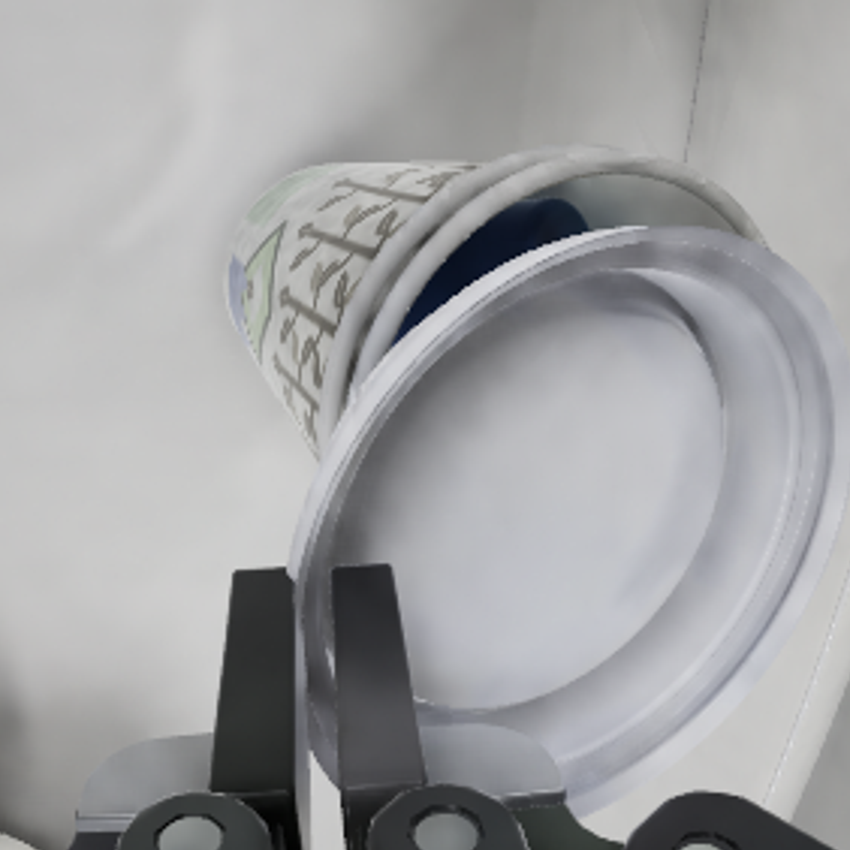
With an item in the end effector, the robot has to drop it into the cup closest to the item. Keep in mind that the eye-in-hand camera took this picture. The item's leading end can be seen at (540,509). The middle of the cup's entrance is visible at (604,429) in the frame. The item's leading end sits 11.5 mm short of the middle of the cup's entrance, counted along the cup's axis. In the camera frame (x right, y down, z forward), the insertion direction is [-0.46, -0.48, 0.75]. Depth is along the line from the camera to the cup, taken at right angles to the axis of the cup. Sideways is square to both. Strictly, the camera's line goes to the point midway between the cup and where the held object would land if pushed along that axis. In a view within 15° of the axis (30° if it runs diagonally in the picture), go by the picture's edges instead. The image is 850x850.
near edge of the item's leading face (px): (350,396)
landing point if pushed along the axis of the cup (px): (500,477)
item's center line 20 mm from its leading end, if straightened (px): (622,574)
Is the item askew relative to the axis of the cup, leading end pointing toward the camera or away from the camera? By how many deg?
toward, 1 degree
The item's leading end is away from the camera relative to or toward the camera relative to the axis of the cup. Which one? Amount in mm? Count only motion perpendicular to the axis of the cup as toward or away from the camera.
toward, 12.5 mm
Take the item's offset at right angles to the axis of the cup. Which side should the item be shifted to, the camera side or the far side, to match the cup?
The far side, 12.5 mm.
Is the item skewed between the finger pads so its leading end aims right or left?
left
